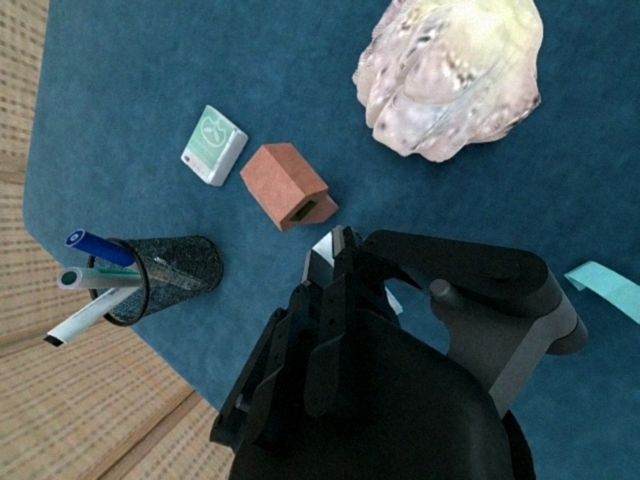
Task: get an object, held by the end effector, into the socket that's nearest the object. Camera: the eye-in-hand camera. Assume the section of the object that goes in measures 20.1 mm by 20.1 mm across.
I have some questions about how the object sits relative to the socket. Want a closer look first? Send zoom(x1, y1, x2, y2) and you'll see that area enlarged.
zoom(250, 170, 350, 270)
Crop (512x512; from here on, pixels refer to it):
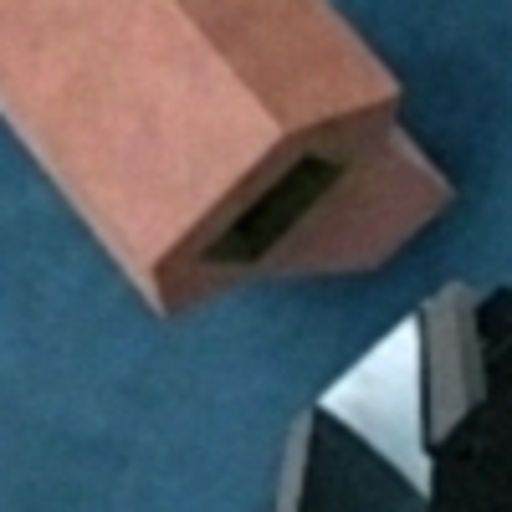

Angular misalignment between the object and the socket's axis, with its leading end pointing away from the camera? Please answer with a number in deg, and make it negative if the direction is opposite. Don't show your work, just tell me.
0

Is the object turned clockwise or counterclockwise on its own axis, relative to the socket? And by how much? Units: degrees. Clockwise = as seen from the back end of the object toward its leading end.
counterclockwise, 6°

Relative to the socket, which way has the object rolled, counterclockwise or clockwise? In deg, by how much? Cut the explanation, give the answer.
counterclockwise, 6°

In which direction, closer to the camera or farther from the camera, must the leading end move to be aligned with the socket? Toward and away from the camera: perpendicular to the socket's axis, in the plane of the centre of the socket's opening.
closer
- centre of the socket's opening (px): [278, 211]
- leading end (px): [383, 338]
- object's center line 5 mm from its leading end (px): [404, 364]
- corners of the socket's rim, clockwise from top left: [196, 259], [304, 153], [352, 168], [256, 260]
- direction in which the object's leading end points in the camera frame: [-0.63, -0.77, 0.13]
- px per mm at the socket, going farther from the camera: 2.1
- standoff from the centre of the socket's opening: 22 mm
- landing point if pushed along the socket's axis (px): [289, 224]
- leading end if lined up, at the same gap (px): [377, 332]
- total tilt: 0°
